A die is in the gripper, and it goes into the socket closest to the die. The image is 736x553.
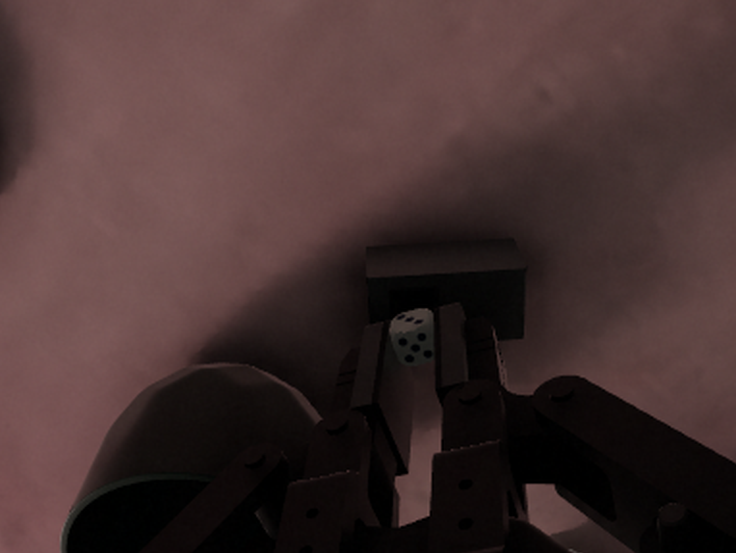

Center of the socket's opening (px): (414, 309)
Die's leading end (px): (417, 326)
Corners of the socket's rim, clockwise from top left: (392, 292), (436, 289), (436, 326), (394, 329)
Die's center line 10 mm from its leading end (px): (415, 346)
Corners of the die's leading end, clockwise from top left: (390, 314), (430, 303), (442, 338), (404, 348)
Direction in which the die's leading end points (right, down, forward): [0.09, -0.42, 0.90]
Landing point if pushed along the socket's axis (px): (414, 310)

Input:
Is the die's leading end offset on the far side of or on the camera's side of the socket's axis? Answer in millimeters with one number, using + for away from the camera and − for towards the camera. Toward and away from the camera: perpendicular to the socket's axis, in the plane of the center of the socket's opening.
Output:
0.3

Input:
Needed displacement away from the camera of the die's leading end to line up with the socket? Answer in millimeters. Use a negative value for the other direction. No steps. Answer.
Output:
-0.3

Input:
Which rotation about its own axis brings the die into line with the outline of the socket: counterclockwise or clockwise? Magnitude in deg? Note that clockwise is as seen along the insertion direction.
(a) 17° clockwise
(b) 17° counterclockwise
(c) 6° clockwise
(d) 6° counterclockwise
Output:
a

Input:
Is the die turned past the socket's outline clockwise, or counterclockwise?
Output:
counterclockwise

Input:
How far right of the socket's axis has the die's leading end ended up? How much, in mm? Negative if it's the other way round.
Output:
-0.1

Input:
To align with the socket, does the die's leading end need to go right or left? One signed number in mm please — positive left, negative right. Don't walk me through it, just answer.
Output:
-0.1
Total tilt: 7°
